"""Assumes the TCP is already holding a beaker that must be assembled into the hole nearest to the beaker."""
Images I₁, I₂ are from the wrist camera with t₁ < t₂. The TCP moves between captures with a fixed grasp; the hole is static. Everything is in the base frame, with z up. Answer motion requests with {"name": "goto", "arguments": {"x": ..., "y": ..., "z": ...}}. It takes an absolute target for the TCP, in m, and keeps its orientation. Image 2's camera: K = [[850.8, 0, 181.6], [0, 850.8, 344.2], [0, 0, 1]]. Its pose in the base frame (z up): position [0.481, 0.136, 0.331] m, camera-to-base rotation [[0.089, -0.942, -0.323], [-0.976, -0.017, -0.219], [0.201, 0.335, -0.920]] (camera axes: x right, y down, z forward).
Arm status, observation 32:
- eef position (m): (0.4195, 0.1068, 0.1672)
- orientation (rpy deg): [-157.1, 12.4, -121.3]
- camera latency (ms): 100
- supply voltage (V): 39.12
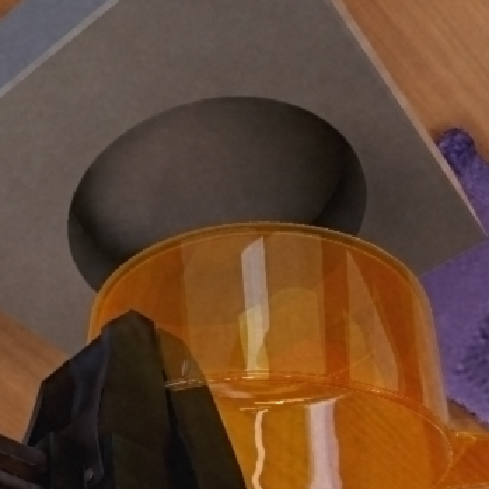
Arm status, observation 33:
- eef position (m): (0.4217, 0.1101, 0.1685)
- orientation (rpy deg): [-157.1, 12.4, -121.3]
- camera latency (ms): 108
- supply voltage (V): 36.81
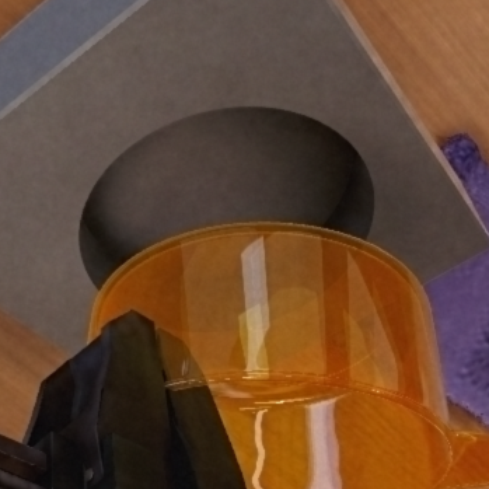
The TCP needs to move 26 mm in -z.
{"name": "goto", "arguments": {"x": 0.4217, "y": 0.1101, "z": 0.1425}}
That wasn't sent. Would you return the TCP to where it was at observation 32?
{"name": "goto", "arguments": {"x": 0.4195, "y": 0.1068, "z": 0.1672}}
